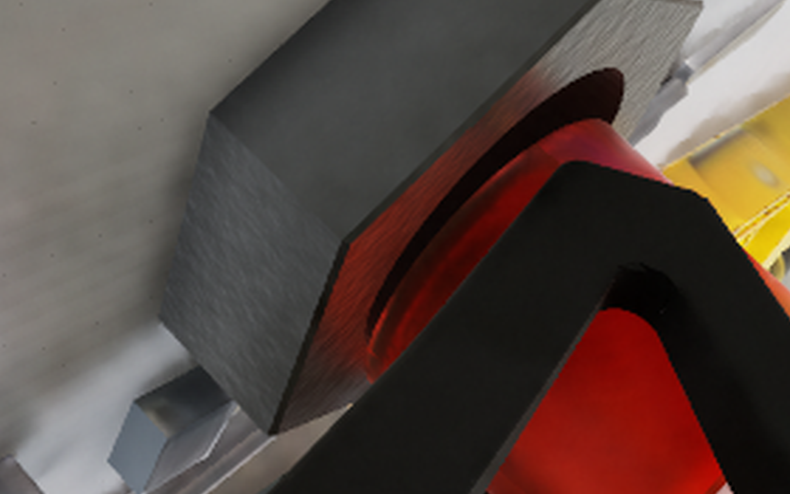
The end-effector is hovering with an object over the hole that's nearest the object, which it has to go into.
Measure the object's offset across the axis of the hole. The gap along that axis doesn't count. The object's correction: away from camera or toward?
Toward the camera.
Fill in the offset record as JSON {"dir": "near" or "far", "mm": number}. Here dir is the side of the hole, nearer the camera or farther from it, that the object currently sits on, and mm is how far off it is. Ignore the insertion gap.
{"dir": "far", "mm": 4}
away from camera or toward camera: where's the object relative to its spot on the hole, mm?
away from camera, 4 mm
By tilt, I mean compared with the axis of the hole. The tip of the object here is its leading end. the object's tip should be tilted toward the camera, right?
yes
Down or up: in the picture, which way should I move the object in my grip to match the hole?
up
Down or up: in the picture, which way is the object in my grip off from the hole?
down
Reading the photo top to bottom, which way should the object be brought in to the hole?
Toward the top
